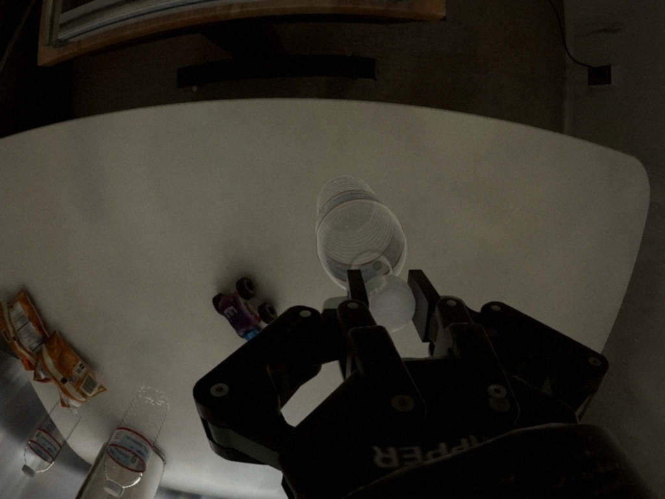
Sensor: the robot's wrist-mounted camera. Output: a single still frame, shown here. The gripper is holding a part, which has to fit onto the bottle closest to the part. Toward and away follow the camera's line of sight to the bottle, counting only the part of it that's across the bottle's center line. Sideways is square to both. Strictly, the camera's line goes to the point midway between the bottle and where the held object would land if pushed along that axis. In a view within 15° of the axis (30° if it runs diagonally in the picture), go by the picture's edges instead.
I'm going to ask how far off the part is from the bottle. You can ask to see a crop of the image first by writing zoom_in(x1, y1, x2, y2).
zoom_in(320, 230, 420, 330)
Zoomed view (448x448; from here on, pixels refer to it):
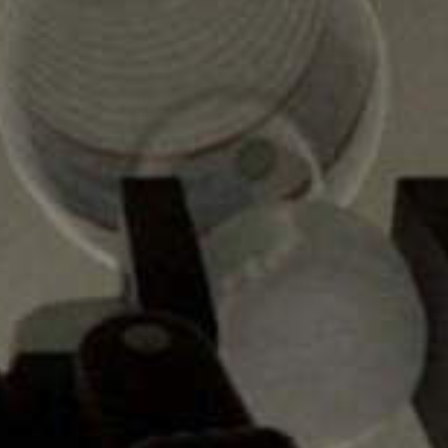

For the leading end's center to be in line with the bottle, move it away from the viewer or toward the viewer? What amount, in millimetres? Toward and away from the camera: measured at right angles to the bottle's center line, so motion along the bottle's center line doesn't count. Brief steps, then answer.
Leading end at (289, 311), bottle at (239, 220)
Gap along the axis ≈ 17.0 mm
Pushed straight on, it lands at (265, 245)
Its miss has a component of 32.5 px away from the viewer
Scale that way ≈ 7.17 px/mm
Offset = 32.5 / 7.17 = 4.5 mm
Answer: 4.5 mm toward

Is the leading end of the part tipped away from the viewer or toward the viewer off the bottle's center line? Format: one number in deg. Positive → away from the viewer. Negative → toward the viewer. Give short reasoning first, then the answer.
If it were straight, the part would be seen about 31° from end-on
It's seen about 30° from end-on
Its rear end leans 31 - 30 = 1° toward the viewer, so its leading end points away from the viewer
Answer: 1

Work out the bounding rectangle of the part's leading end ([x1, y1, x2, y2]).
[166, 197, 409, 416]

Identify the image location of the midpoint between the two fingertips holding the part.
(279, 249)

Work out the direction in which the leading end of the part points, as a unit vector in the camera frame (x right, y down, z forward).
[-0.02, -0.34, 0.94]

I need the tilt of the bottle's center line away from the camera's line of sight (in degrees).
27

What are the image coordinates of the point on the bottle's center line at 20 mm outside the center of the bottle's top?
(265, 297)

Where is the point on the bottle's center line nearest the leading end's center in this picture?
(261, 284)
